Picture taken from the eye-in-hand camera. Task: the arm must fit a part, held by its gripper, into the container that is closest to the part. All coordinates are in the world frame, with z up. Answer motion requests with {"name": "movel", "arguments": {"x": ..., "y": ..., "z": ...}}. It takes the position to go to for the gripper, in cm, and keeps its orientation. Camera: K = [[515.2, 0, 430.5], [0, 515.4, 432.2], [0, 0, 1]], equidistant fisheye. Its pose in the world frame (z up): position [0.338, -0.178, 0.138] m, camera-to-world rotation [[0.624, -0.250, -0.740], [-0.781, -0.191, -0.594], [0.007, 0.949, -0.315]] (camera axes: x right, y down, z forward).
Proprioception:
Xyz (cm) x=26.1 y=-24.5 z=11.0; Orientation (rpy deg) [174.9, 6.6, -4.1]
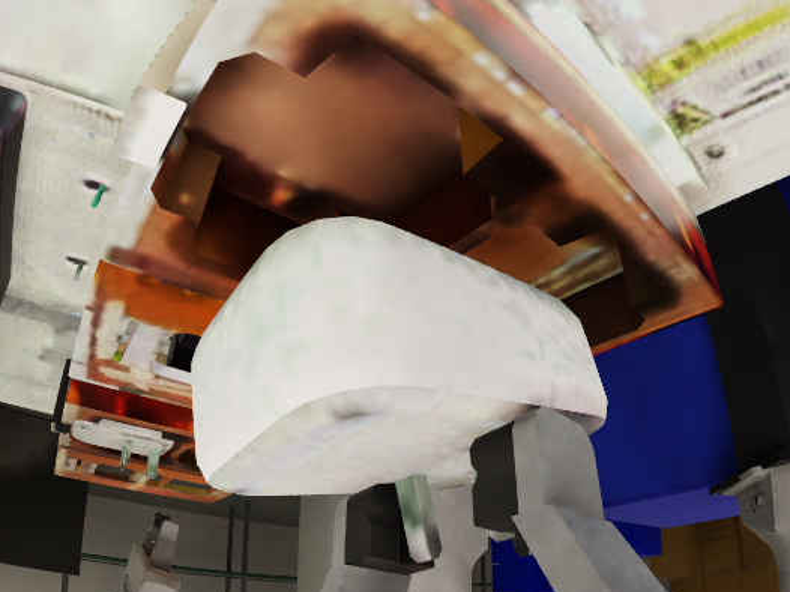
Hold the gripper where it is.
{"name": "movel", "arguments": {"x": 26.1, "y": -24.5, "z": 11.0}}
